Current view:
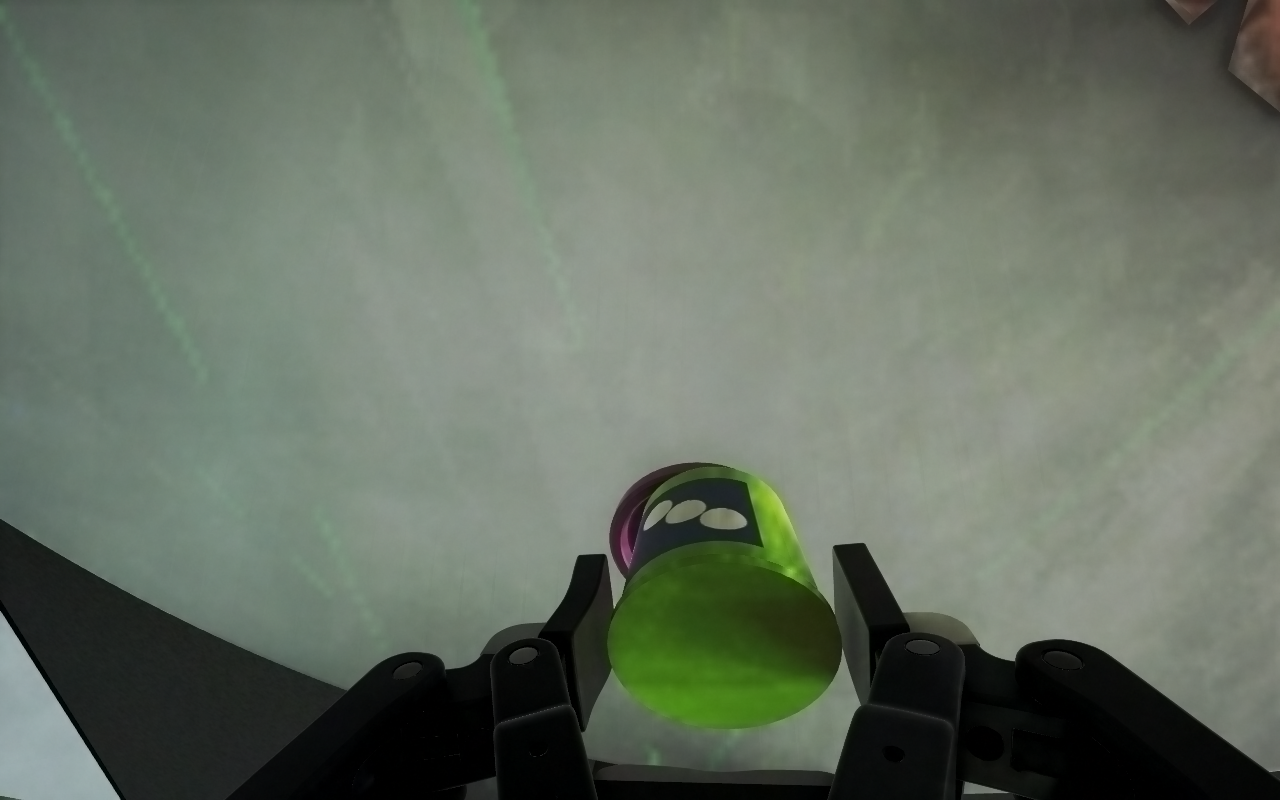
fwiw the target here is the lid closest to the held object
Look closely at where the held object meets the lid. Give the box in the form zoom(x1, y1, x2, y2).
zoom(570, 320, 920, 670)
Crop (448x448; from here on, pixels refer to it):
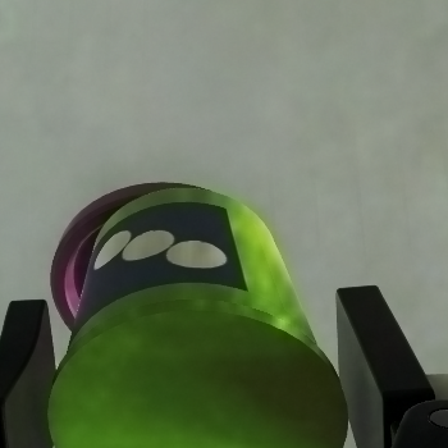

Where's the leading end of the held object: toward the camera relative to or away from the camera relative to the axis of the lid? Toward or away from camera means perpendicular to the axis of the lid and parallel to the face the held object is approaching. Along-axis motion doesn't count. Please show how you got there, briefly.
Leading end at [183, 258], lid at [163, 292]
Gap along the axis ≈ 2.3 mm
Pushed straight in, it lands at [184, 252]
Its miss has a component of 43.3 px toward the camera
Scale that way ≈ 3.78 px/mm
Offset = 43.3 / 3.78 = 11.5 mm
Final answer: toward

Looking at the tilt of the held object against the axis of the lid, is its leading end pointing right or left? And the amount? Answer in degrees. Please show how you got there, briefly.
Leading end at [183, 258]
30 mm back along its center line: [184, 357]
If it were straight, that would be at [169, 360]
The difference has a component of 14.0 px right
At about 5.71 px/mm, that's 14.0 / 5.71 = 2.5 mm
Its back end leans asin(2.5 / 30) = 5° that way, so its leading end points left
Final answer: 5 deg left

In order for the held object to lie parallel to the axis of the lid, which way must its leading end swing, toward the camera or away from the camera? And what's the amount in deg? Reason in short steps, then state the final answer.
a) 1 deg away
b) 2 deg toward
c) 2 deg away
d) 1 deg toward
If it were straight, the held object would be seen about 37° from end-on
It's seen about 35° from end-on
Its back end leans 37 - 35 = 2° toward the camera, so its leading end points away from the camera
Final answer: b

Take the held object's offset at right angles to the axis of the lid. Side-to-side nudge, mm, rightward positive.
-3.0 mm

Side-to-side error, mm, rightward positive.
3.0 mm

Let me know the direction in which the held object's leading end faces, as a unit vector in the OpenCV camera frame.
[0.09, -0.42, 0.90]

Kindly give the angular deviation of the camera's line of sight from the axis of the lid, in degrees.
39
